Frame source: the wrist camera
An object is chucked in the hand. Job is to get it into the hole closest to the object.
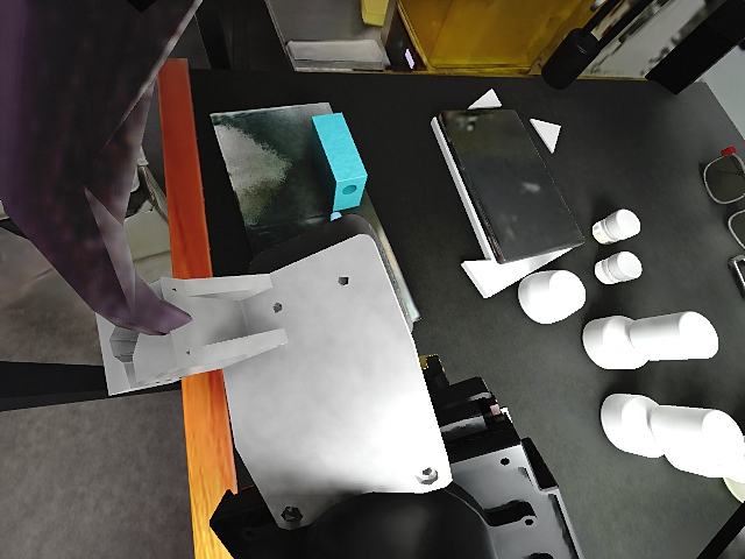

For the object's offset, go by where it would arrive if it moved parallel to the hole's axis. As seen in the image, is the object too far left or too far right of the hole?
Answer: Too far left

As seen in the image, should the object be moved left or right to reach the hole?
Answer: Right

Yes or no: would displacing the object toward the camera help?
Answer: Yes

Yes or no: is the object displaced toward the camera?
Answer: No

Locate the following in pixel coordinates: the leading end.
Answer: (334, 214)

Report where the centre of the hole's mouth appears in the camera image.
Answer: (349, 189)

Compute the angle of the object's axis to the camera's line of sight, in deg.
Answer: 65°

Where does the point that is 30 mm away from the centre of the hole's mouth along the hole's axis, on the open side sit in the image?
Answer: (364, 229)

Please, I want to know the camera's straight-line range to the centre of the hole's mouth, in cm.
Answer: 20.6 cm

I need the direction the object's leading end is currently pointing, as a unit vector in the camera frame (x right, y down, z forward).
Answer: [-0.35, -0.92, 0.19]

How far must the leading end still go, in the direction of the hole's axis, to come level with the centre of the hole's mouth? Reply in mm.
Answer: 9.2 mm

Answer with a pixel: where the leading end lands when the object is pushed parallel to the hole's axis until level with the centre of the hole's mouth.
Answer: (330, 203)
